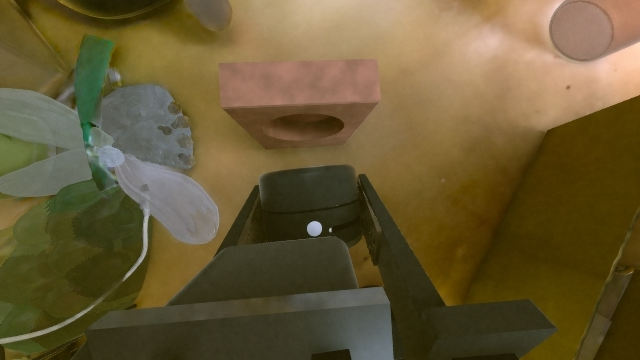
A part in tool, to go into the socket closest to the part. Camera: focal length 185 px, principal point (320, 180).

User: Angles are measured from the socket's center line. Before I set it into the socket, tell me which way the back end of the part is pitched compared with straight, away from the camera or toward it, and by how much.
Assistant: Away from the camera by 4°

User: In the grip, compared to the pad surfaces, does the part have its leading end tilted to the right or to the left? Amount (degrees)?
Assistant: 0 deg

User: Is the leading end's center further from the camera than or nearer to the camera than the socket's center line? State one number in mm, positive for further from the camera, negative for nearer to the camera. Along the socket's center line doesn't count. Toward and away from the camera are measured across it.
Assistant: -20.2

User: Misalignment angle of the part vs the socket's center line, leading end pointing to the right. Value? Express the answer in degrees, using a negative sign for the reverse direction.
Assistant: -2

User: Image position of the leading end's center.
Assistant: (307, 169)

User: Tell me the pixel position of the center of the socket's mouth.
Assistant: (304, 129)

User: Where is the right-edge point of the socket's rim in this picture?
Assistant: (343, 127)

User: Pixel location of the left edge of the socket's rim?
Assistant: (263, 132)

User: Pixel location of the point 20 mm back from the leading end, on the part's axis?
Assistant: (311, 202)

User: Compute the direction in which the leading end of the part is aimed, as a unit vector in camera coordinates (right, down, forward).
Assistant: [-0.11, -0.99, -0.03]

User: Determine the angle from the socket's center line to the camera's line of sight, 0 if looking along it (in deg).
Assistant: 72

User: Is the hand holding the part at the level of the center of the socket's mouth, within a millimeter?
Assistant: No

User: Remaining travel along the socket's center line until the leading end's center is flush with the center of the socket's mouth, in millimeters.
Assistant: 30.0 mm

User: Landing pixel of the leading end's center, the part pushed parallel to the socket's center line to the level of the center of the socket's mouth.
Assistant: (303, 119)
